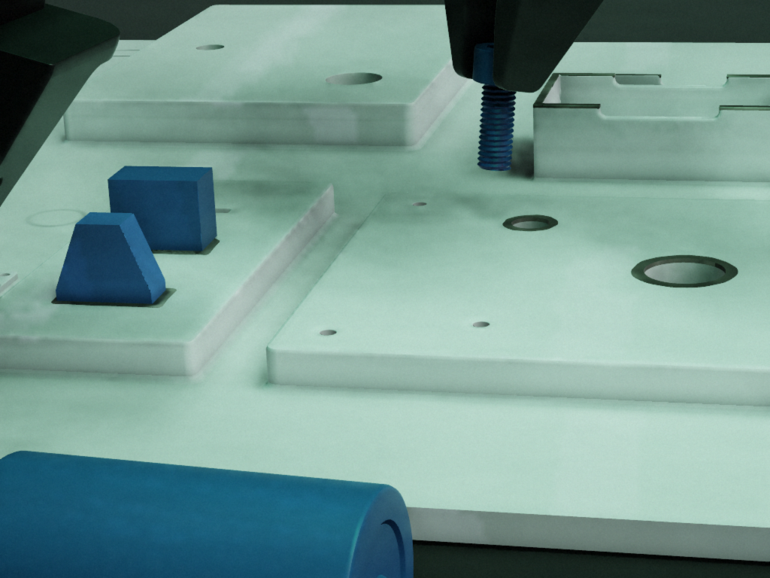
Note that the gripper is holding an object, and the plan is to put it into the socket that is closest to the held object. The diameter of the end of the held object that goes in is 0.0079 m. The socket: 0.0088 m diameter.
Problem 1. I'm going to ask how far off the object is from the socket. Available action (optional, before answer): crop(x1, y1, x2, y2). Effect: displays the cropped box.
crop(380, 40, 620, 280)
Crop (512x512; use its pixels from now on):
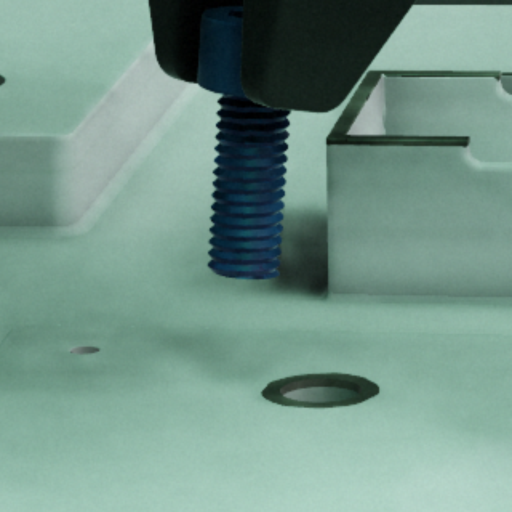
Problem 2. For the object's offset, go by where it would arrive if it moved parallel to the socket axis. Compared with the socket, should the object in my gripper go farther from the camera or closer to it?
It should go closer to the camera.
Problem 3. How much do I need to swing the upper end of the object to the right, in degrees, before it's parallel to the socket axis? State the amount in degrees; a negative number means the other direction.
-5
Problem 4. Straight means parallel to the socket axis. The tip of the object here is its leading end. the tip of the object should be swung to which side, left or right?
right
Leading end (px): (243, 271)
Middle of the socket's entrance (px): (321, 390)
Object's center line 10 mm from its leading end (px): (249, 180)
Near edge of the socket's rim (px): (321, 402)
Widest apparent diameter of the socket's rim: 82 px
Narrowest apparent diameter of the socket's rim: 24 px
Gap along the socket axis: 13 mm
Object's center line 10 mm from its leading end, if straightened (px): (241, 181)
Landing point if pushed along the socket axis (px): (245, 384)
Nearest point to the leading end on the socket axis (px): (319, 276)
